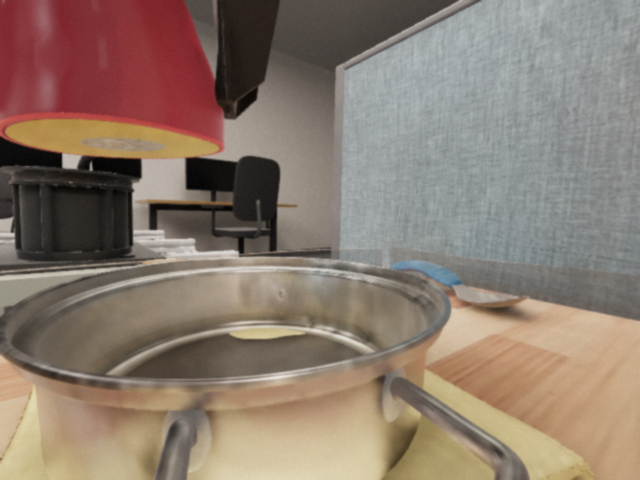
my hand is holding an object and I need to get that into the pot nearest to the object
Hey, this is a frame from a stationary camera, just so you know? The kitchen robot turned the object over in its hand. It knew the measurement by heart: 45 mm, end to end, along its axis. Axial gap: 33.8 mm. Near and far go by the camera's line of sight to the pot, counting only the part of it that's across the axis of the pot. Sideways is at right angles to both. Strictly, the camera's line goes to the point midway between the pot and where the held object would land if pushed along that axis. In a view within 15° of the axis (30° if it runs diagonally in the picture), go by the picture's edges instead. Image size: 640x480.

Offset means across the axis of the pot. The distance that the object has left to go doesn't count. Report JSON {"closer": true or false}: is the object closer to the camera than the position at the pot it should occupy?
{"closer": true}

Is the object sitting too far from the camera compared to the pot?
No

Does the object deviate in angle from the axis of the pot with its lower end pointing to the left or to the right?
right

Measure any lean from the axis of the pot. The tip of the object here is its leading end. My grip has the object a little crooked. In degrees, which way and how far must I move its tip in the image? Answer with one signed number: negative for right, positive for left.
3.3°

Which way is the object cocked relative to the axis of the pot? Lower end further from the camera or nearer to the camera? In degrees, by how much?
0.2° further

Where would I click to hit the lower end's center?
(124,144)

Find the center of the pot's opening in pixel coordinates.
(257,283)

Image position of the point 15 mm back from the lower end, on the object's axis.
(117,72)

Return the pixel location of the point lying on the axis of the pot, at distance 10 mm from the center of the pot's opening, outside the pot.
(257,247)

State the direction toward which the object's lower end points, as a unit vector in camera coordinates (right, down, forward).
[0.03, 0.99, 0.11]

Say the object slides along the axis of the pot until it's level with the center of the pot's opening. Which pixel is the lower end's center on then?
(129,296)

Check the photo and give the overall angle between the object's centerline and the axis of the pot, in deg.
3.3
